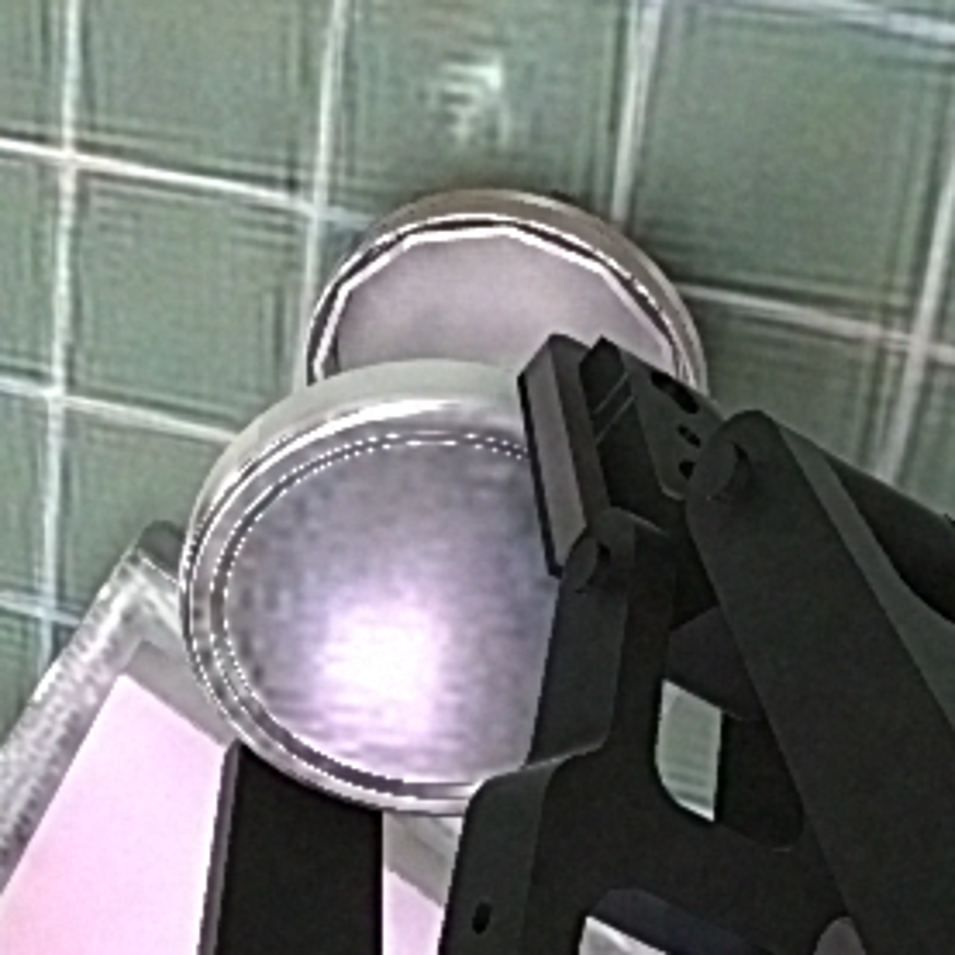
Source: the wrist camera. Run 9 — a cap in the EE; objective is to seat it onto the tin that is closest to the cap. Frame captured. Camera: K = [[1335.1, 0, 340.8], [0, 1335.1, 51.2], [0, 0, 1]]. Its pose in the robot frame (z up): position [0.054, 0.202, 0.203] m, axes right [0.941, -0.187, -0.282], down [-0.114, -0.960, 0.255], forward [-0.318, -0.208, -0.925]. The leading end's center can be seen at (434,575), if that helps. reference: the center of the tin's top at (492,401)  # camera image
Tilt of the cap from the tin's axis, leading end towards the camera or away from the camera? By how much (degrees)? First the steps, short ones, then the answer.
Leading end at (434,575)
10 mm back along its center line: (435,630)
If it were straight, that would be at (417,624)
The difference has a component of 0.3 px away from the camera
At about 6.46 px/mm, that's 0.3 / 6.46 = 0.0 mm
Its rear end leans asin(0.0 / 10) = 0° that way
Answer: 0°
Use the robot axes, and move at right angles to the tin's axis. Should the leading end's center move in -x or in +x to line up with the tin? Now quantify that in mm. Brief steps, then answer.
Move right ≈ -0.6 mm, along [0.89, -0.45, 0.00]
Move away from the camera ≈ -4.0 mm, along [-0.45, -0.89, 0.00]
x: -0.6 × 0.89 + -4.0 × -0.45 = 1.3 mm
Answer: +x, 1.3 mm
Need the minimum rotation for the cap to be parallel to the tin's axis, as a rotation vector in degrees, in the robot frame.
[-6, -12, 0]
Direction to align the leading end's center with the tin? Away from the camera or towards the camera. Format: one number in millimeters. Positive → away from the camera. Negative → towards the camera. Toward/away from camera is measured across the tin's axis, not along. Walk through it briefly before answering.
Leading end at (434,575), tin at (492,401)
Gap along the axis ≈ 39.5 mm
Pushed straight on, it lands at (488,423)
Its miss has a component of 21.8 px away from the camera
Scale that way ≈ 5.44 px/mm
Offset = 21.8 / 5.44 = 4.0 mm
Answer: -4.0
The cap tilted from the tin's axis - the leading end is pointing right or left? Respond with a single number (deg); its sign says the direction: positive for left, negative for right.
14
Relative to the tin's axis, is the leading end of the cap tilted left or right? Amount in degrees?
Left, 14°
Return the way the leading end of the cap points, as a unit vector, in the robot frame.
[-0.21, 0.11, -0.97]
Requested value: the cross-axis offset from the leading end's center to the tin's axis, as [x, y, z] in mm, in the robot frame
[1.3, 3.8, 0.0]
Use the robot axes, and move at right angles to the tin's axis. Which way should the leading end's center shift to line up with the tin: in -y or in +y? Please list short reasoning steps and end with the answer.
Move right ≈ -0.6 mm, along [0.89, -0.45, 0.00]
Move away from the camera ≈ -4.0 mm, along [-0.45, -0.89, 0.00]
y: -0.6 × -0.45 + -4.0 × -0.89 = 3.8 mm
Answer: +y
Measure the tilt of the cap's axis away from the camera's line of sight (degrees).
41°
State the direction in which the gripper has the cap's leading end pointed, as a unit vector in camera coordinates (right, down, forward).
[0.05, -0.33, 0.94]
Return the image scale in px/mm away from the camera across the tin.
5.5
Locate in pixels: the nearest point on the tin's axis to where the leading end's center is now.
(439,549)
